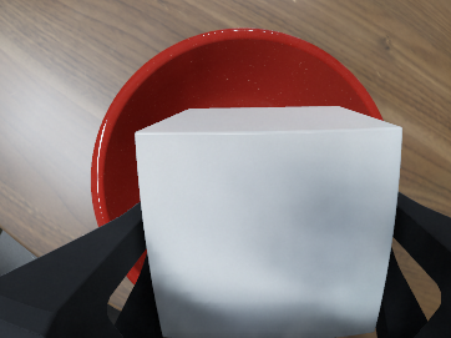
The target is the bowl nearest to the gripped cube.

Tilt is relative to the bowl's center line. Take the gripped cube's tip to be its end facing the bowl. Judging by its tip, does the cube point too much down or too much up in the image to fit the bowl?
up
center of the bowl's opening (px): (256, 180)
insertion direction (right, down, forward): [-0.18, 0.25, 0.95]
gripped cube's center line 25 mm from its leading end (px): (266, 200)
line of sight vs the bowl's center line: 12°

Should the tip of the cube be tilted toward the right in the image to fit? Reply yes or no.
no

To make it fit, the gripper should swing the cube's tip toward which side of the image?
Left

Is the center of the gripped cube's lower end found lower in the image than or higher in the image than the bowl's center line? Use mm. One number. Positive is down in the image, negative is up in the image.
0
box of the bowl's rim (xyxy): [104, 41, 384, 320]
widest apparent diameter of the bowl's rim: 282 px
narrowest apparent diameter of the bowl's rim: 278 px
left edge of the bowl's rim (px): (104, 175)
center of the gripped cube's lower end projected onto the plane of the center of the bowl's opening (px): (256, 180)
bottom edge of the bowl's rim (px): (256, 321)
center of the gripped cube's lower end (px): (265, 180)
